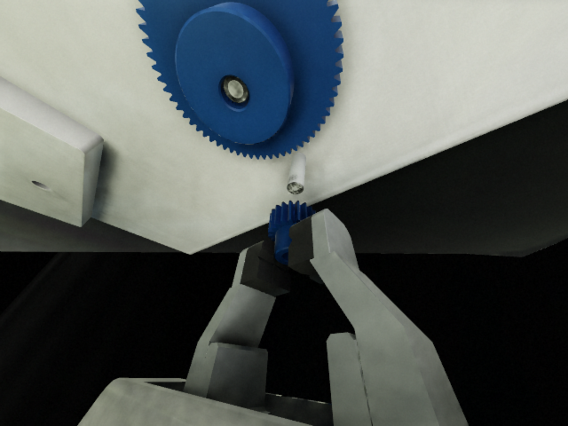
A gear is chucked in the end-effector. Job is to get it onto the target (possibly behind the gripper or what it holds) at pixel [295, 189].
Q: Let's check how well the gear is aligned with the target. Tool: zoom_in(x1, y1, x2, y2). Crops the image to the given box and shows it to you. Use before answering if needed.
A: zoom_in(250, 160, 350, 260)
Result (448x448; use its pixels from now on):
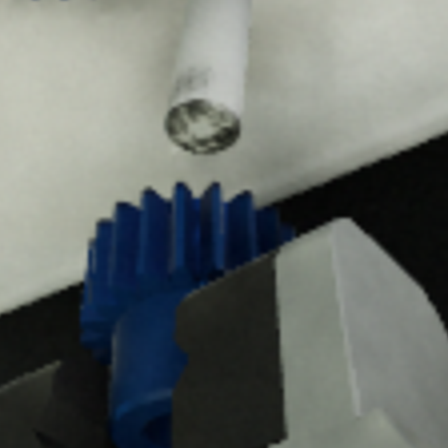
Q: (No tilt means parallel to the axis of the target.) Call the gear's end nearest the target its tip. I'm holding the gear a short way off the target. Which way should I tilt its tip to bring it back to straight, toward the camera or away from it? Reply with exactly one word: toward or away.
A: toward
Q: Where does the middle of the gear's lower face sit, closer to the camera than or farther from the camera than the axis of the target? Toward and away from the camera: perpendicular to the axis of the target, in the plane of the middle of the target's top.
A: farther
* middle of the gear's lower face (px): [193, 255]
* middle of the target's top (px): [201, 130]
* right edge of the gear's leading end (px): [297, 260]
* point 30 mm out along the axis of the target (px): [164, 406]
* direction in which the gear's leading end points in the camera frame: [0.03, -0.75, 0.66]
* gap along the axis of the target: 0.0089 m
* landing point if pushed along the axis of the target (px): [201, 189]
